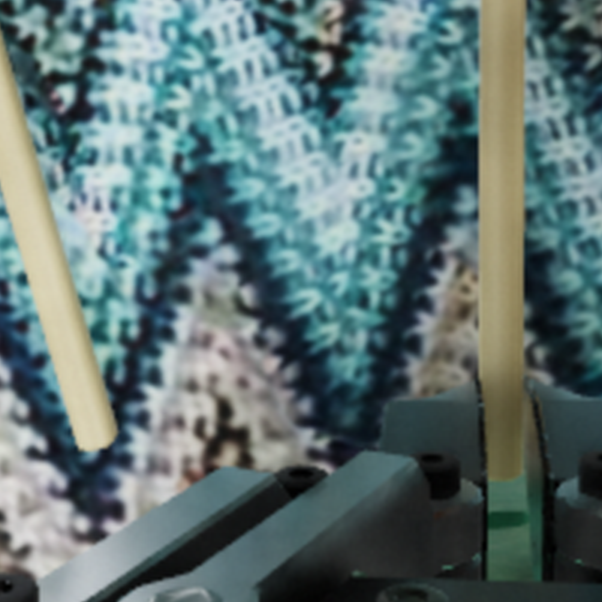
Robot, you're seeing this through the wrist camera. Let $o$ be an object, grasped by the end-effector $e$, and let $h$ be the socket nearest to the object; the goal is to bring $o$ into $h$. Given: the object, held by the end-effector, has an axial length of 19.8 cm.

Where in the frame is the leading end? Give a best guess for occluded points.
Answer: [500, 478]
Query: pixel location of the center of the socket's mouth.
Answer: [503, 519]
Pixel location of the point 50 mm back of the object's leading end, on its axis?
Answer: [502, 117]
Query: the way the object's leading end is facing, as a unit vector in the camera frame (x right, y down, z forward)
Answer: [-0.01, 1.00, -0.06]
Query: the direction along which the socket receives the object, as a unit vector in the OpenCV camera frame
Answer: [0.08, 1.00, 0.00]
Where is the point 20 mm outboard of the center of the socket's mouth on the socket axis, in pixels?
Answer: [492, 373]
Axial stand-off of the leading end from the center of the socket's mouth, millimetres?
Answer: 4.7 mm
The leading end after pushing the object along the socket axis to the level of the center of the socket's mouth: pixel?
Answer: [502, 512]
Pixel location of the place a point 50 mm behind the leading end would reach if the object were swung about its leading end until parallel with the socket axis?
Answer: [472, 119]
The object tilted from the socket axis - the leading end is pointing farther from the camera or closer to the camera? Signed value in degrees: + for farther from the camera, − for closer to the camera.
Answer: -3
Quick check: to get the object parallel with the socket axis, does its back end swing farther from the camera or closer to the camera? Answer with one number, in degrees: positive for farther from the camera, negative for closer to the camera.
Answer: -3
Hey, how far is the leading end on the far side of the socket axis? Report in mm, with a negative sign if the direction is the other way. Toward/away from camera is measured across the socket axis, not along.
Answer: +3.2
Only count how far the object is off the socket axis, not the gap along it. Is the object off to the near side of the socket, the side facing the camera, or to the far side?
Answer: far
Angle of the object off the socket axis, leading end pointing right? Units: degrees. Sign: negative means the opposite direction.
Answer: -5
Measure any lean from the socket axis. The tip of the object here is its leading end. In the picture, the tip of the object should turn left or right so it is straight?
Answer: right
